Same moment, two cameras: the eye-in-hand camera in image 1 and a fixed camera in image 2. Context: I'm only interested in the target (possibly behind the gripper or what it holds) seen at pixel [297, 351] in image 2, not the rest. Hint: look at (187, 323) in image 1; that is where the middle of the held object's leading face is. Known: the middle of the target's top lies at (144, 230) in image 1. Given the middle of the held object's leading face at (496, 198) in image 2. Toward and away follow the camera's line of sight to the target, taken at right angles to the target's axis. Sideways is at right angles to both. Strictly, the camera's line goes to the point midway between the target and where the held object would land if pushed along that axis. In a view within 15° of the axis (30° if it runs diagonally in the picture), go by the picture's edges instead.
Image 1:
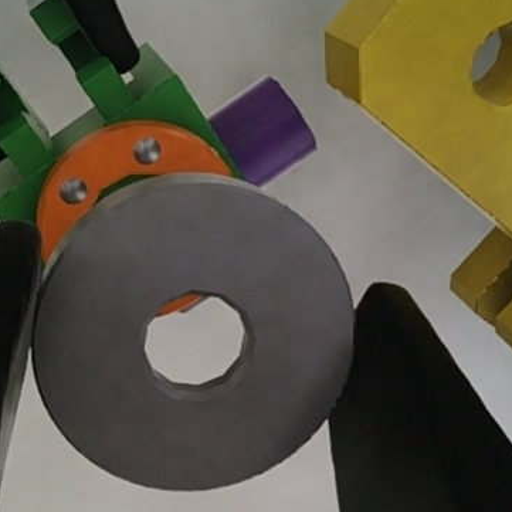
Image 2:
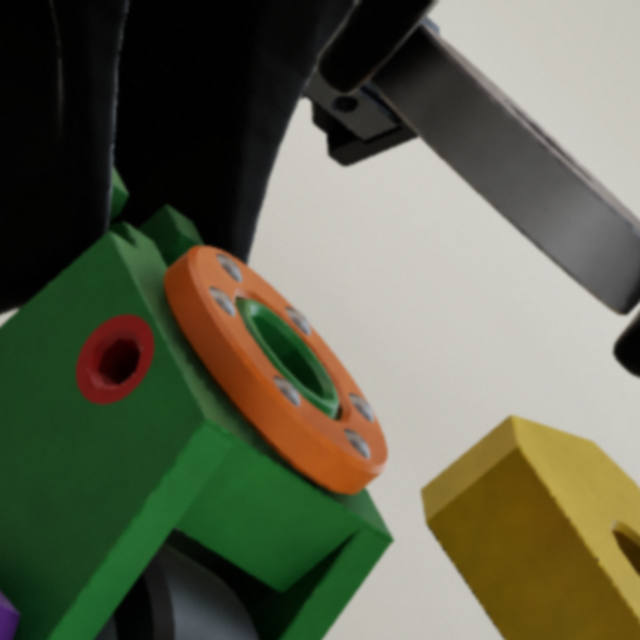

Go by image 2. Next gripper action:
Tilt the held object's rear end 7 deg down in the image and 8 deg toward the camera, pivoting on its leading end. Move the held object 2 mm up in the image and 1 mm away from the camera. Then slide it straight on.
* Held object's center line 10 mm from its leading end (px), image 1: (196, 345)
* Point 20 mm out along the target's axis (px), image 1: (163, 274)
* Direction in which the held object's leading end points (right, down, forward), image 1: [-0.12, -0.27, 0.96]
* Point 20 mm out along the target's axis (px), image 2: (407, 257)
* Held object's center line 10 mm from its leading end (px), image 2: (547, 144)
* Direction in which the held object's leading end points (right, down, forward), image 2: [-0.68, 0.73, 0.09]
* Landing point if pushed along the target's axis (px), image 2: (303, 362)
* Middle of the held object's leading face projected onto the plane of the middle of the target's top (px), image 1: (150, 238)
